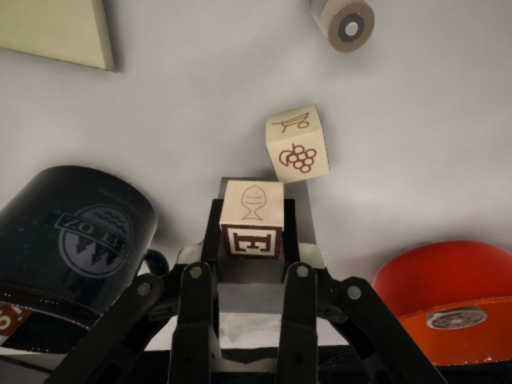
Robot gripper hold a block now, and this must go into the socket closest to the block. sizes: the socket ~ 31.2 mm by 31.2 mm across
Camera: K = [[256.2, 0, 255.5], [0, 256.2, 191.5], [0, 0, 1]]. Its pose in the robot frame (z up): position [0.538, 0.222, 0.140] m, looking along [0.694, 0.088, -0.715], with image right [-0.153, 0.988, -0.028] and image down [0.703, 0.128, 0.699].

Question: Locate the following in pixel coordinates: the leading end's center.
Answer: (254, 235)

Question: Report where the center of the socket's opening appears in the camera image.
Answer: (268, 235)

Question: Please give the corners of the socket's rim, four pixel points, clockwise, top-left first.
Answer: (243, 214), (293, 214), (298, 259), (239, 258)

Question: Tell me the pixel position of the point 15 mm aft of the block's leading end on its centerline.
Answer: (254, 219)

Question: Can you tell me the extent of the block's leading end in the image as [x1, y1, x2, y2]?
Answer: [225, 214, 280, 260]

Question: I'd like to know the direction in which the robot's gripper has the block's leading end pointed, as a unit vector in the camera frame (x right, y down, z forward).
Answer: [0.01, 0.70, 0.71]

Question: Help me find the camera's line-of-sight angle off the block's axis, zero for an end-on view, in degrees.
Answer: 35

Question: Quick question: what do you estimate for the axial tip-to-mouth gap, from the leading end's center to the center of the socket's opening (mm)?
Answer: 0.7

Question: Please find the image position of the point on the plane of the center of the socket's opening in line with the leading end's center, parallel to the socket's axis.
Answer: (254, 236)

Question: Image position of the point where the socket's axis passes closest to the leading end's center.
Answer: (268, 234)

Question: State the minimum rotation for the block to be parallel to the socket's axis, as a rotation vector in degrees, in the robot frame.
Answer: [0, -1, 1]

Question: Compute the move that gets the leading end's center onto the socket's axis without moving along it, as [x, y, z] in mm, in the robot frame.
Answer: [-1.4, 7.9, -0.7]

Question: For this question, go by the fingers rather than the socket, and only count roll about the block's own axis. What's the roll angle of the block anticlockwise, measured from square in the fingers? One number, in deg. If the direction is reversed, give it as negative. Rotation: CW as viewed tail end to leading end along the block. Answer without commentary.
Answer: -2

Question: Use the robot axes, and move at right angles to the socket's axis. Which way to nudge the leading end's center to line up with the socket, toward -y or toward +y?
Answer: +y

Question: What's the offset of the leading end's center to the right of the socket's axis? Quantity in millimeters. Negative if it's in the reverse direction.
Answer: -8.0
